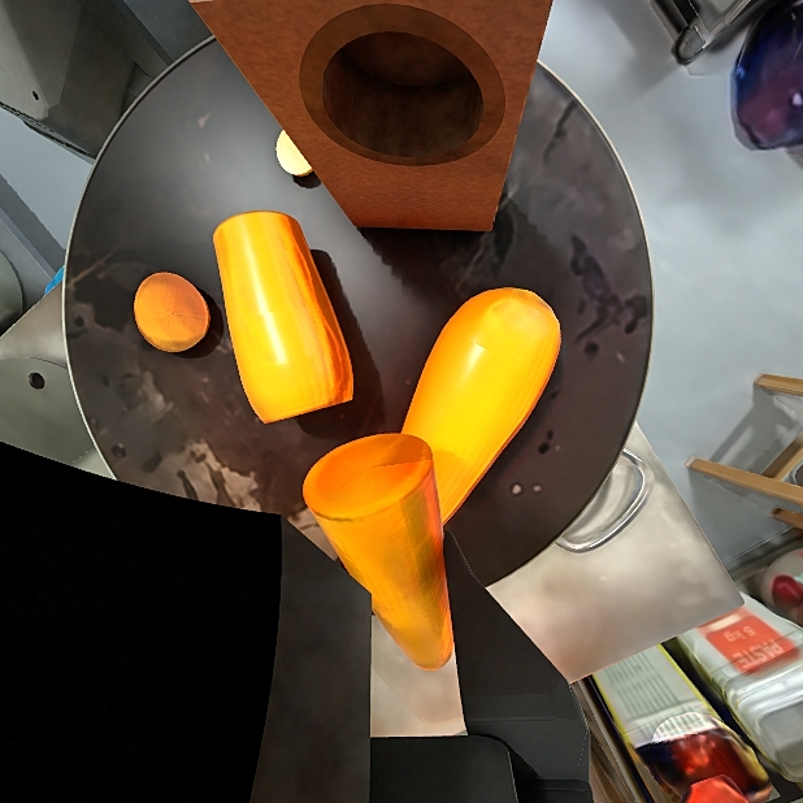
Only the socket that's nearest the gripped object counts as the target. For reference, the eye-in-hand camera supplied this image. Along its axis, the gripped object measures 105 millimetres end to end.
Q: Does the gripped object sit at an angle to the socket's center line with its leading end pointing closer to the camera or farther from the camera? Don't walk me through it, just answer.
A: Closer
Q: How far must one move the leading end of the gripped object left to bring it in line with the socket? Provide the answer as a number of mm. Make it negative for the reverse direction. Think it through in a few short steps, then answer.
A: Leading end at (367, 468), socket at (402, 110)
Gap along the axis ≈ 107.3 mm
Pushed straight in, it lands at (400, 108)
Its miss has a component of 2.4 px left
Scale that way ≈ 3.52 px/mm
Offset = 2.4 / 3.52 = 0.7 mm
Answer: -0.7
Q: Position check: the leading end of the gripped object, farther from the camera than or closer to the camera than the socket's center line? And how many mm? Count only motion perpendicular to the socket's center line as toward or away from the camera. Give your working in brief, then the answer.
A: Leading end at (367, 468), socket at (402, 110)
Gap along the axis ≈ 107.3 mm
Pushed straight in, it lands at (400, 108)
Its miss has a component of 1.7 px closer to the camera
Scale that way ≈ 2.58 px/mm
Offset = 1.7 / 2.58 = 0.7 mm
Answer: Closer, 0.7 mm
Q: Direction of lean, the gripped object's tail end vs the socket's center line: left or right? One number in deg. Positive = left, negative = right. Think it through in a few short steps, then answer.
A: Leading end at (367, 468)
50 mm back along its center line: (401, 566)
If it were straight, that would be at (354, 598)
The difference has a component of 45.2 px right
At about 2.59 px/mm, that's 45.2 / 2.59 = 17.5 mm
Its tail end leans asin(17.5 / 50) = 20° that way, so its leading end points left
Answer: -20
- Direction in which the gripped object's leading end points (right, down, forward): [-0.25, -0.87, -0.44]
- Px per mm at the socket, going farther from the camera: 2.6
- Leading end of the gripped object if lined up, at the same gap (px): (369, 467)
